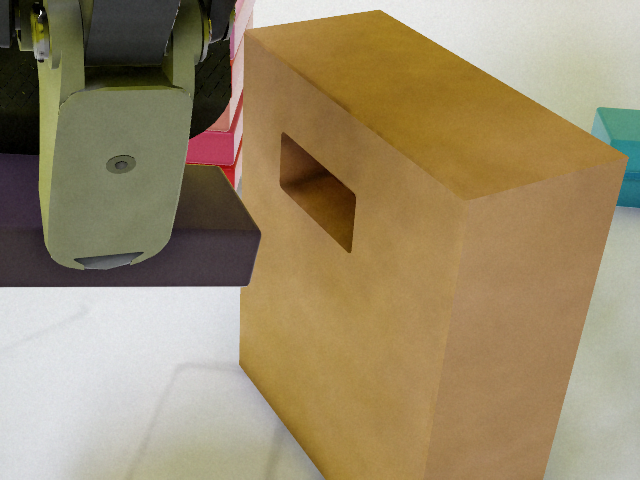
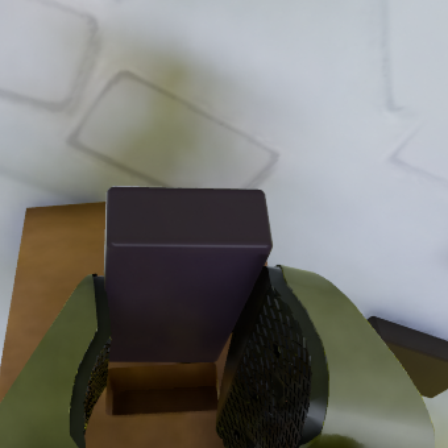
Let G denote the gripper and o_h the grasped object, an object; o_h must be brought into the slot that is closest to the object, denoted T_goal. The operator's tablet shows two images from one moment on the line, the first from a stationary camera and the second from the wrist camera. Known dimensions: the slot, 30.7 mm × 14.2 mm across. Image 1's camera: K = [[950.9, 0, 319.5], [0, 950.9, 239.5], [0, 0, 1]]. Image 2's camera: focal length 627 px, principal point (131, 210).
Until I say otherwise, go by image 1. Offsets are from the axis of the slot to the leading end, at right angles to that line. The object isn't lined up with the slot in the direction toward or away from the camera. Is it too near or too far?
Too far
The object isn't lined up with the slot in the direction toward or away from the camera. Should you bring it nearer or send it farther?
Nearer
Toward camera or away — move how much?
3 mm toward the camera.
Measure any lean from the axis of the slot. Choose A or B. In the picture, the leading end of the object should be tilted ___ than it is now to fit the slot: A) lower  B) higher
B
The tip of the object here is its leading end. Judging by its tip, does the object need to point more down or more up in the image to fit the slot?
up
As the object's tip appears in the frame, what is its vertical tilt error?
Tip tilted down
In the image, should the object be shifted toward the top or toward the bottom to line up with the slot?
Toward the top
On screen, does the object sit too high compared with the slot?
No
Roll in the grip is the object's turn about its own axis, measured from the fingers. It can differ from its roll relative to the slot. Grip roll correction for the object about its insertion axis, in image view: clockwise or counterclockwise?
clockwise
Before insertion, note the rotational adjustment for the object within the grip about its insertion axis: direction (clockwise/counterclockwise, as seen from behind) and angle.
Clockwise, 2°
